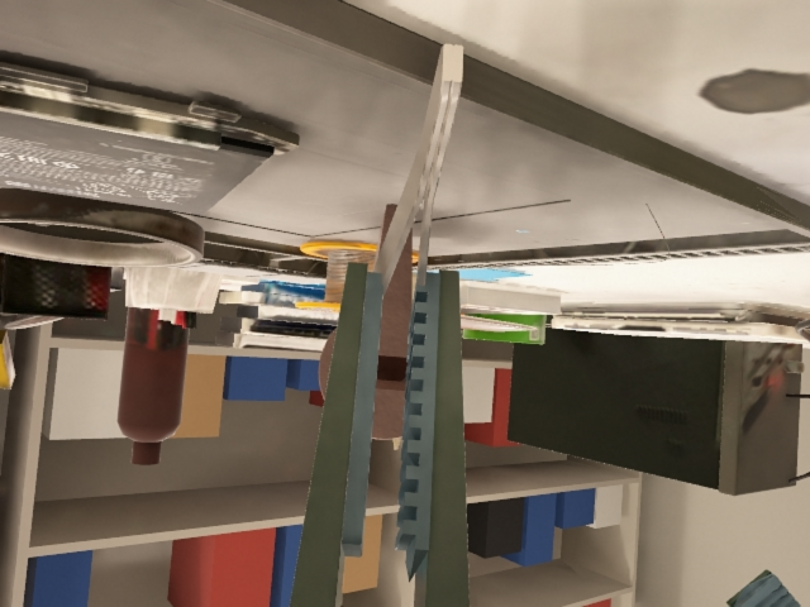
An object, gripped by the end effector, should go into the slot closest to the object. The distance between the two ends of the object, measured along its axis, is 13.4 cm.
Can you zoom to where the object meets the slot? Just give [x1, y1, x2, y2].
[290, 300, 480, 490]
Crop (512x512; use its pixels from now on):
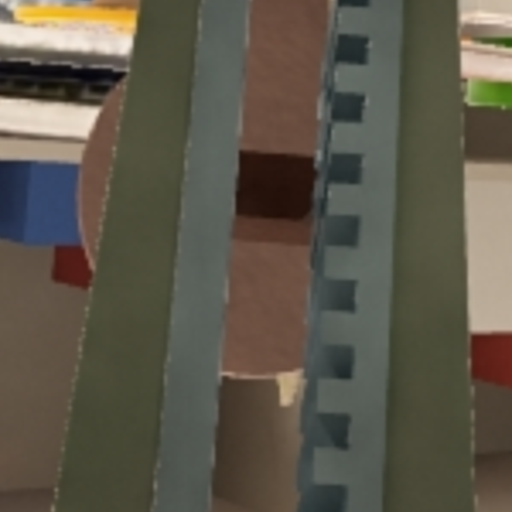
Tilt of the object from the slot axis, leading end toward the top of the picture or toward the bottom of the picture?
Down
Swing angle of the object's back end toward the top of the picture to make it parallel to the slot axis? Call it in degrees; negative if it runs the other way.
-16
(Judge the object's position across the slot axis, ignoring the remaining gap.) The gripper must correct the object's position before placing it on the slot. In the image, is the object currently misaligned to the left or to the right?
To the left
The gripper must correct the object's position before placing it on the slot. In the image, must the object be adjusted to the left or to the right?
To the right
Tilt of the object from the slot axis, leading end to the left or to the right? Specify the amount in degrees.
Left, 1°
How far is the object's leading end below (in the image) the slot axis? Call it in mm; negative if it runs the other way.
-2.8
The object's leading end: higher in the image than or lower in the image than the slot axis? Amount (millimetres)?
Higher, 2.8 mm
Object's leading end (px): (244, 173)
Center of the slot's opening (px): (258, 196)
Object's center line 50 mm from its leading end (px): (278, 35)
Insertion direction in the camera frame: [-0.08, 0.04, 1.00]
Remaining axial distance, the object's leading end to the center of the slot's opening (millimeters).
Can't tell exactly from nearly end-on: about 0 to 14 mm. A side view would help.
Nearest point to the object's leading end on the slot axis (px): (260, 198)
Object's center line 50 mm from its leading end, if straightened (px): (271, 201)
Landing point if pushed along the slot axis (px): (243, 171)
